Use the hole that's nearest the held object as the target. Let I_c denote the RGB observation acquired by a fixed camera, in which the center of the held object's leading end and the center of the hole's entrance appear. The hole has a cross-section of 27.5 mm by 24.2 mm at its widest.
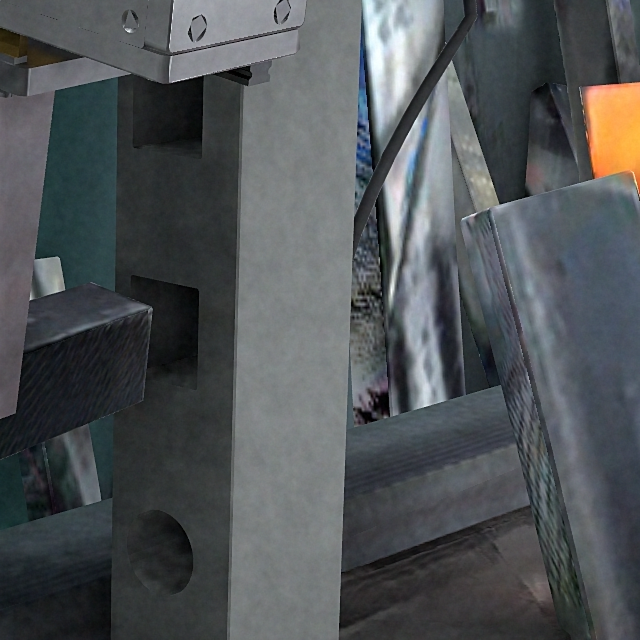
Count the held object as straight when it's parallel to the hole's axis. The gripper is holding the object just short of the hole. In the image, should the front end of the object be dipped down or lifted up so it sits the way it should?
down
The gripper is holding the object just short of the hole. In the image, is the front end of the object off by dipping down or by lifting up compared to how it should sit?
up
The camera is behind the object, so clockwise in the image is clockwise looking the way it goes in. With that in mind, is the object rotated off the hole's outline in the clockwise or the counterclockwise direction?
It's rotated off in the clockwise direction.
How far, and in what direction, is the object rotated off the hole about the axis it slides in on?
10 degrees clockwise
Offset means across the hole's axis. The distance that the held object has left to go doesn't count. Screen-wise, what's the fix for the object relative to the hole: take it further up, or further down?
Take it further down on the screen.
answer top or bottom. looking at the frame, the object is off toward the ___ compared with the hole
top
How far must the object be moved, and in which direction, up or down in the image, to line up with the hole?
0.7 mm down
